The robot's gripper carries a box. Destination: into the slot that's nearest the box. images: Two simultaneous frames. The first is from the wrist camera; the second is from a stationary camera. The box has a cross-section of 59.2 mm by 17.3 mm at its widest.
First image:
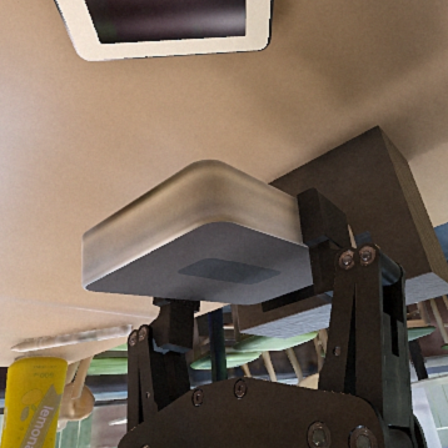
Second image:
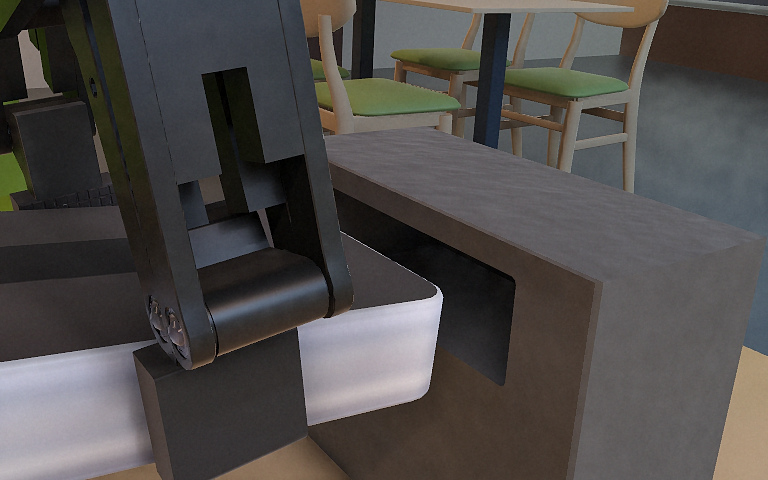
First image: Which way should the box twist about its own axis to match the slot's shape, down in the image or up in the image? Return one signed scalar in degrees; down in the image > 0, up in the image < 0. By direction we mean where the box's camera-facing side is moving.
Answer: 0

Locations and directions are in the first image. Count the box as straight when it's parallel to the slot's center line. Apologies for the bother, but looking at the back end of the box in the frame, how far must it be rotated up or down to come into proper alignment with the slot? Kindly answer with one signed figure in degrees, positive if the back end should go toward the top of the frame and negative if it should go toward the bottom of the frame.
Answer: +4°

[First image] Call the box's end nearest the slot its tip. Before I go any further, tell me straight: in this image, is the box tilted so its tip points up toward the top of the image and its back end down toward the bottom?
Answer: Yes

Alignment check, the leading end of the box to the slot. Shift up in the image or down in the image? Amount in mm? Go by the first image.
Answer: Down, 0.1 mm

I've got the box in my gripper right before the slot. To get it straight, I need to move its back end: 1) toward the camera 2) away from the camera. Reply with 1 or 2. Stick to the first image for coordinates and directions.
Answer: 2

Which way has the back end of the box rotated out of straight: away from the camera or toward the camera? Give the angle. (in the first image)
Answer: Toward the camera, 3°
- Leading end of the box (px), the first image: x=300, y=268
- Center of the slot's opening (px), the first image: x=312, y=274
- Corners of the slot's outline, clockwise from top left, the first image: x=257, y=274, x=368, y=230, x=381, y=273, x=262, y=313
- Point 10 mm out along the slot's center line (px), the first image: x=301, y=269
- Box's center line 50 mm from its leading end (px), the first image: x=226, y=251
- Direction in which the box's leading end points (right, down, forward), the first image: [0.60, 0.23, 0.76]
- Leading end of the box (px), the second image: x=353, y=282
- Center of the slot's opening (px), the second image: x=401, y=271
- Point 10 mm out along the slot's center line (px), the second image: x=358, y=281
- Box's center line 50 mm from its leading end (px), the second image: x=77, y=317
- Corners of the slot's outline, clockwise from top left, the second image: x=322, y=182, x=516, y=278, x=504, y=389, x=320, y=266
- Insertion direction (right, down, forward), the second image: [0.83, -0.16, 0.54]
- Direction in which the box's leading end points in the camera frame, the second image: [0.82, -0.07, 0.57]
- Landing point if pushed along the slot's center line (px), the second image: x=401, y=272
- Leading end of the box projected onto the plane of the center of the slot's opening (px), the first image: x=312, y=273

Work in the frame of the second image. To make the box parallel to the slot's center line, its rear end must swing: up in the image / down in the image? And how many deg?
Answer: Down, 5 degrees

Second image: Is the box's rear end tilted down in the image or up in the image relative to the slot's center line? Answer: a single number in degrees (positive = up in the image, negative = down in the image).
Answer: 5

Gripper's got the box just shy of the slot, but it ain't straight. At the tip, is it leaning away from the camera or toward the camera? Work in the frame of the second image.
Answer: Away
